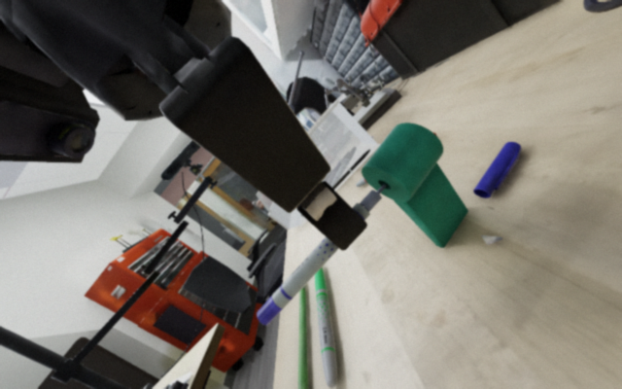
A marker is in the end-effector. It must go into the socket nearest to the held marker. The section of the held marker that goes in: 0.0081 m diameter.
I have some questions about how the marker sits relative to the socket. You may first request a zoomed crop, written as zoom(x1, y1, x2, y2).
zoom(320, 150, 420, 250)
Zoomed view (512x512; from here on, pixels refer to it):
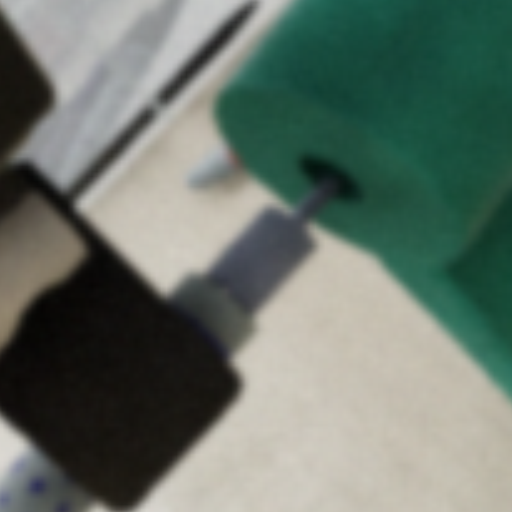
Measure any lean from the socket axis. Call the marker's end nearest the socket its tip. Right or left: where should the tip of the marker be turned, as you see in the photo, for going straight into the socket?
left
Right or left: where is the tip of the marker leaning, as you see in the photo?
right
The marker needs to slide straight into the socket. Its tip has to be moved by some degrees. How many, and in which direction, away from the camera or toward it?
5 degrees, away from the camera.
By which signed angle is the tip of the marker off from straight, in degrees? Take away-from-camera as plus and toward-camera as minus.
-5°
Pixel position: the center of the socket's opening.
(330,179)
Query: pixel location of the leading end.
(336,178)
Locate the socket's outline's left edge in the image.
(299,158)
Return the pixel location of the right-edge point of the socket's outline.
(361,200)
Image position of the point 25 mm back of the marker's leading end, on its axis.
(200,325)
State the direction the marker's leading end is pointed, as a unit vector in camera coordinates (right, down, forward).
[0.68, -0.73, 0.04]
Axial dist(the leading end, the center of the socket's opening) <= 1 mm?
yes
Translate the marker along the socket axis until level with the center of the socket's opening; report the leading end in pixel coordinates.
(336,178)
